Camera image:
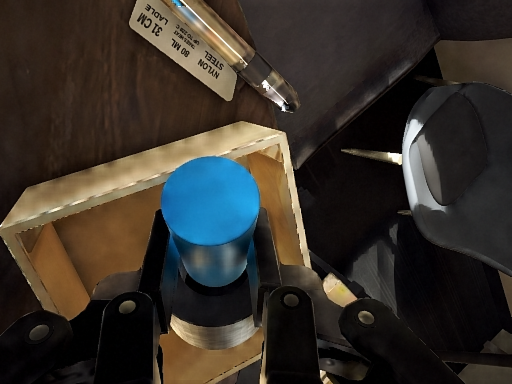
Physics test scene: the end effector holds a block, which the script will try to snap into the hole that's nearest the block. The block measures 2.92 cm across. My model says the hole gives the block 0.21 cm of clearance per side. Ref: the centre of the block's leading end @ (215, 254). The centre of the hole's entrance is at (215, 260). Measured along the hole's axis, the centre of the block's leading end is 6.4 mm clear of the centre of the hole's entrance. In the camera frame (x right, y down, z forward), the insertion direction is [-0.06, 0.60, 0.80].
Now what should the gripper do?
Tilt the block's back end 10° farther from the camera, pivoting on its leading end. Then push it straight in.
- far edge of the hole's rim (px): (213, 229)
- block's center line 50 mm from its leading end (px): (212, 210)
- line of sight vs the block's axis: 16°
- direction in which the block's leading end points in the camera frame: [-0.08, 0.44, 0.89]
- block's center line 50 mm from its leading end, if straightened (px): (211, 186)
